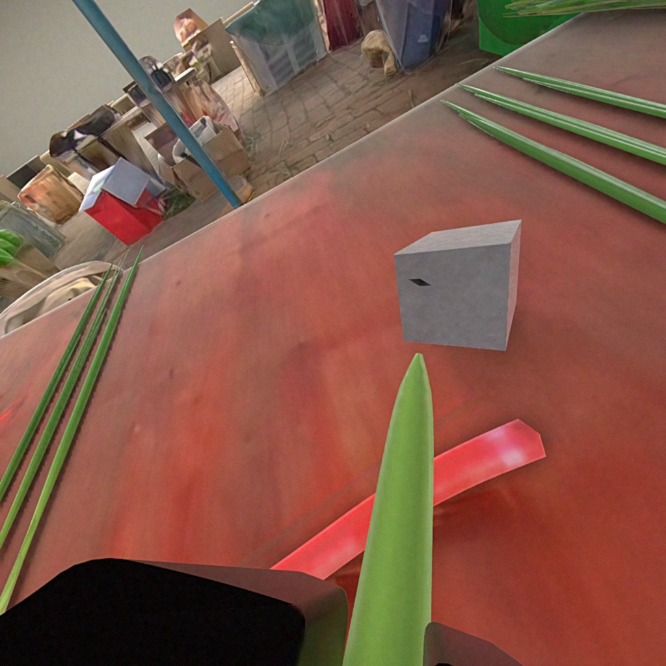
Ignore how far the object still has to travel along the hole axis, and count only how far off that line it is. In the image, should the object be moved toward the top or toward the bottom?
Top

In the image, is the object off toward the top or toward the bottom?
Bottom

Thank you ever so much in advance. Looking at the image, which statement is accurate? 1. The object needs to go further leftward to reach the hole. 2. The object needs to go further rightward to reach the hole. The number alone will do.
1

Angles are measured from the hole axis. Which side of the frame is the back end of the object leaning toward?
Right

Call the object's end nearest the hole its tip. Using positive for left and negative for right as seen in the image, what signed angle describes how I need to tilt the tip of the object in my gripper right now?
-15°
